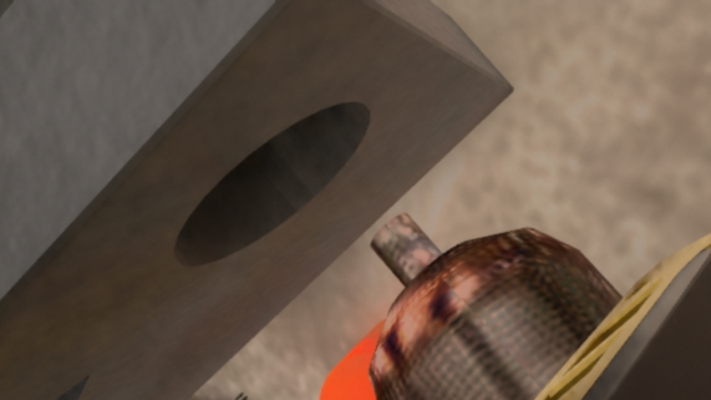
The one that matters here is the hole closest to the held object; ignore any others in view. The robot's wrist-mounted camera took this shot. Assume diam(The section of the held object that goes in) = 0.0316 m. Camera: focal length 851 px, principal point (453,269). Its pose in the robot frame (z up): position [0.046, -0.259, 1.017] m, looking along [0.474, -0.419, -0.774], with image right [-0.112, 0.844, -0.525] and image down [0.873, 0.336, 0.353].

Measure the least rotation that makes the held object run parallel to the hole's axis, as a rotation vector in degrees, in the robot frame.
[-4, 3, -4]
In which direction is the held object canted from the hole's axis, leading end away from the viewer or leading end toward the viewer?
away
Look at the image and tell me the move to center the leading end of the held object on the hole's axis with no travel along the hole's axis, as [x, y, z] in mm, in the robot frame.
[5.0, -3.2, 5.3]
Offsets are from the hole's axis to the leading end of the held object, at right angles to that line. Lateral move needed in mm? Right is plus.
-8.0 mm
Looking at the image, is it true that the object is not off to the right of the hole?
No
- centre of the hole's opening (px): (276,187)
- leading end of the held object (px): (389,230)
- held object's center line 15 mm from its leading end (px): (459,311)
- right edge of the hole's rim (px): (370,110)
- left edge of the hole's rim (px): (181,265)
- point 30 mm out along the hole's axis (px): (415,352)
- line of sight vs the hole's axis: 73.0°
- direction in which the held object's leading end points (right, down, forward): [-0.64, -0.74, 0.20]
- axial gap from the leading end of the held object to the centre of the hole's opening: 14.8 mm
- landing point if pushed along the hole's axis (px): (321,150)
